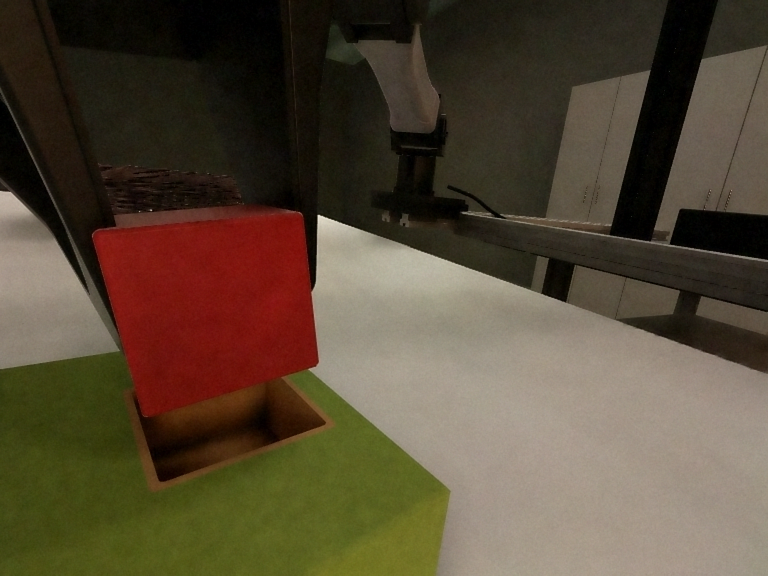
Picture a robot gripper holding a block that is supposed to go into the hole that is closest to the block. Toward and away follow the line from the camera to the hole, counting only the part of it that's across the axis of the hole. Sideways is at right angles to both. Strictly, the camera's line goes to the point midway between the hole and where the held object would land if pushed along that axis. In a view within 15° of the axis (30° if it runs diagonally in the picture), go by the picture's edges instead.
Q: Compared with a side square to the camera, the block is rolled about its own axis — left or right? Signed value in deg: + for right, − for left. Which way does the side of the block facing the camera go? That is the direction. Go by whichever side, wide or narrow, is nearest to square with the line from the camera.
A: 5
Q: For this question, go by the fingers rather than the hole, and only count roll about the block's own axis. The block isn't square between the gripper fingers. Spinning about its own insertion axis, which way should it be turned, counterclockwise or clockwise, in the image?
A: counterclockwise
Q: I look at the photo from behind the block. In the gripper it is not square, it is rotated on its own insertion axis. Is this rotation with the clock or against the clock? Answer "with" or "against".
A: with
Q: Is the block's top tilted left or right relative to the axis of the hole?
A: Left
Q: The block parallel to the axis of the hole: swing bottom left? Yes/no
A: Yes
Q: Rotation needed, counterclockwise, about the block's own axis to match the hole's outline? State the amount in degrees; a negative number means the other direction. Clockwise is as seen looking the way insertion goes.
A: 8
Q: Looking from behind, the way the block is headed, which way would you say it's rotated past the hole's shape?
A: Clockwise.
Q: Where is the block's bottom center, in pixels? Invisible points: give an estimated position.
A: (226, 357)
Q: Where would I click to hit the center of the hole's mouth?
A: (226, 407)
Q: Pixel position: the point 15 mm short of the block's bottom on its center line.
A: (213, 286)
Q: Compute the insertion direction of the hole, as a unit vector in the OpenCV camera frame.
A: [-0.10, 0.96, 0.25]
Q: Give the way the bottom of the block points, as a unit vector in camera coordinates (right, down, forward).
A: [0.04, 0.96, 0.29]
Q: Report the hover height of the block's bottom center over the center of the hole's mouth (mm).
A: 11
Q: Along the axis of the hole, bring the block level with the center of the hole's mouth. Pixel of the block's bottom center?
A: (226, 406)
